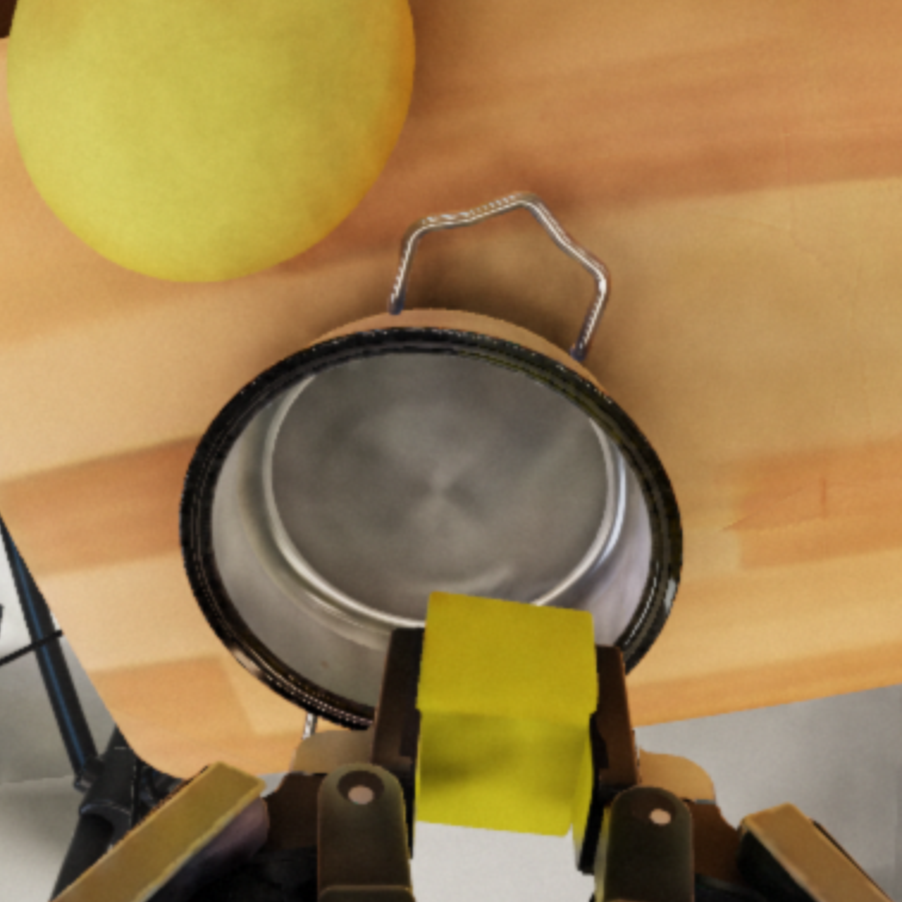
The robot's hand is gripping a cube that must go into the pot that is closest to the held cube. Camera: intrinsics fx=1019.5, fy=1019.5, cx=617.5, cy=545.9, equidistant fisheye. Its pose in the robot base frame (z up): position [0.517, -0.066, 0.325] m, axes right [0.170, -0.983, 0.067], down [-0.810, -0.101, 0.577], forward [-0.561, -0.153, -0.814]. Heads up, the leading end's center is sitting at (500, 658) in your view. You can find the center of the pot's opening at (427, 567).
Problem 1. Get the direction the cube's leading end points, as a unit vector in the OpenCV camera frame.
[-0.07, -0.59, 0.80]

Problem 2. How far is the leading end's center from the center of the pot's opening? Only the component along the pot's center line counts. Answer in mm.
18.8 mm

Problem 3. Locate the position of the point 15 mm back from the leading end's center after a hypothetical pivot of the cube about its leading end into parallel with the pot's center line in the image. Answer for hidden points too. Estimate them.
(498, 716)

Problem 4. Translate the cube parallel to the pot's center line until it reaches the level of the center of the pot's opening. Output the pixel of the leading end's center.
(502, 596)

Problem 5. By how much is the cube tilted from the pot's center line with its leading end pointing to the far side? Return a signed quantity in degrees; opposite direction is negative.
-1

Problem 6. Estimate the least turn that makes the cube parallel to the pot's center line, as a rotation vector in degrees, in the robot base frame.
[0, 1, 0]

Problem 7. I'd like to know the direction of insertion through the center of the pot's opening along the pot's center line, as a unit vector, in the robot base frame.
[0.00, 0.00, -1.00]

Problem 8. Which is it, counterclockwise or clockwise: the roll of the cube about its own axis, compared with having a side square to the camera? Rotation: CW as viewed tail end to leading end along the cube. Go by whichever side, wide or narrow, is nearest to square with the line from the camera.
Clockwise

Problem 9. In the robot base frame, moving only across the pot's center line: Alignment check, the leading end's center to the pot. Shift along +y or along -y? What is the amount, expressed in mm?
15.4 mm +y

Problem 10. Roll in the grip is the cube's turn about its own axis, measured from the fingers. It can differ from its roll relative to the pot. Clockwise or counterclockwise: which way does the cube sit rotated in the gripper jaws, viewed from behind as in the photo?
Clockwise

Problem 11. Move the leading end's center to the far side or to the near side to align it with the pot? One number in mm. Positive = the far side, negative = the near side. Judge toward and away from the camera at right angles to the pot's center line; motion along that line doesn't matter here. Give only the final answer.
-5.6

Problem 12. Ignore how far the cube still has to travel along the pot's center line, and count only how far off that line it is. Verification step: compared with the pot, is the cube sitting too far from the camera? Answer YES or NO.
YES
